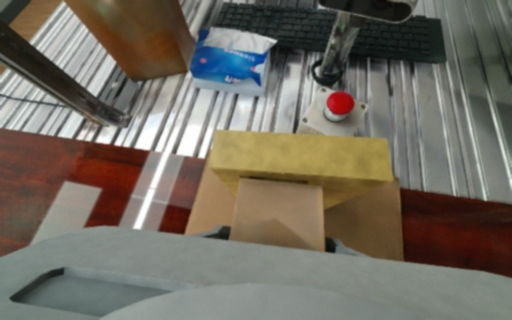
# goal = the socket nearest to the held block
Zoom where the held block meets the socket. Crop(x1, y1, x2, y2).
crop(180, 130, 350, 300)
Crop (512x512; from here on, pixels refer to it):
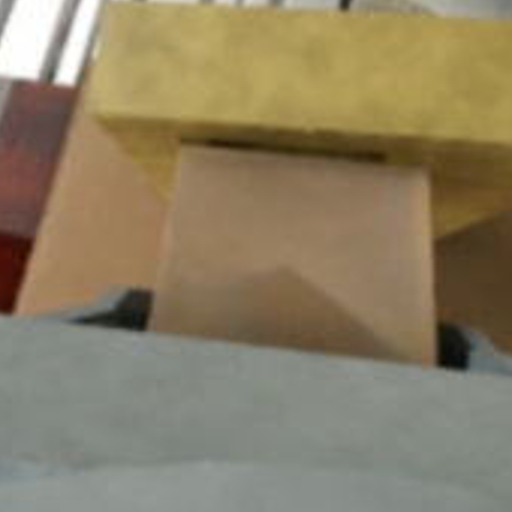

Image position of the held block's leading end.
[296, 195]

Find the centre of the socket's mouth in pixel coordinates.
[296, 174]

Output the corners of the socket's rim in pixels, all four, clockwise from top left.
[176, 136], [433, 156], [384, 201], [204, 186]

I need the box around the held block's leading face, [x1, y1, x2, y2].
[180, 142, 431, 234]

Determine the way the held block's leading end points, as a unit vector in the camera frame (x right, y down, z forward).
[0.13, -0.87, 0.47]

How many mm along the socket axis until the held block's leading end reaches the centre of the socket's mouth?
7.2 mm

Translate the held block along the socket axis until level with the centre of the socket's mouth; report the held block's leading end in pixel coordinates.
[298, 169]

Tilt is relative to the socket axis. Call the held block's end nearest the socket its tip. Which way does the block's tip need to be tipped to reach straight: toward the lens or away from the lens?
Toward the lens, by 8.0°.

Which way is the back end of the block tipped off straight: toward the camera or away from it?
The back end is tipped toward the camera.

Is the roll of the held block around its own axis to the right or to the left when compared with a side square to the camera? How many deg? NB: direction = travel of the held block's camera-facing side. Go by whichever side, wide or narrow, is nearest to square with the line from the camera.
right, 1.5°

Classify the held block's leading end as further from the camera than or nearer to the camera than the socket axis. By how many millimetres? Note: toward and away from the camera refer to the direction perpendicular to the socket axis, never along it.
Unclear from this view: probably between 15.0 mm nearer and 2.0 mm further. A closer look or another angle would help.

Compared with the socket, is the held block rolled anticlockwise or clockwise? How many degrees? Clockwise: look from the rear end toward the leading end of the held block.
0.0°

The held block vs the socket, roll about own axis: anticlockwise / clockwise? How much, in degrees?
0.0°
